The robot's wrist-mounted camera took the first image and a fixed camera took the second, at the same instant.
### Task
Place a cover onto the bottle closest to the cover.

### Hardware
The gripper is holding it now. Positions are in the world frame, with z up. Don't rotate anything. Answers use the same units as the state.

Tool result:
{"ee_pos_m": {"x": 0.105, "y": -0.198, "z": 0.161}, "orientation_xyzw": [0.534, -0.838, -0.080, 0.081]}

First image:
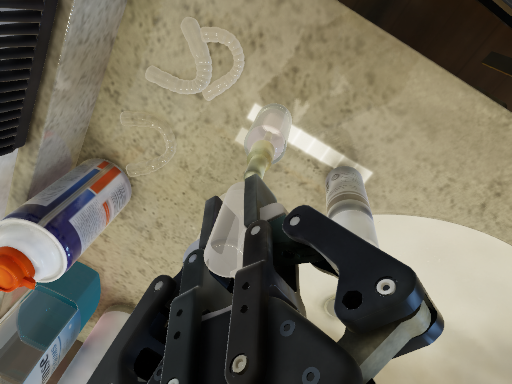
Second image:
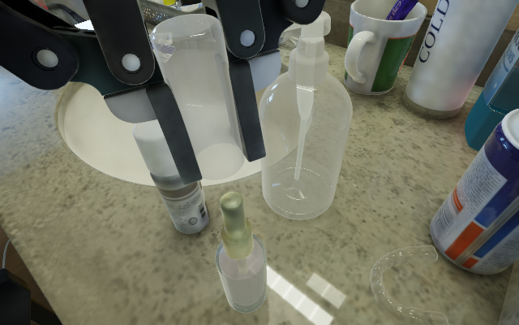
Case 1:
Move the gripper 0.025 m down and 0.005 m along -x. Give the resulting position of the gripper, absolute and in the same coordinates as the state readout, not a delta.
{"x": 0.100, "y": -0.198, "z": 0.136}
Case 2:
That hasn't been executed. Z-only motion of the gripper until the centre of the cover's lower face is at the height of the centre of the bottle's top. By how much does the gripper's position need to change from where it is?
{"x": 0.000, "y": 0.000, "z": -0.032}
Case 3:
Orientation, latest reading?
[0.534, -0.838, -0.080, 0.081]
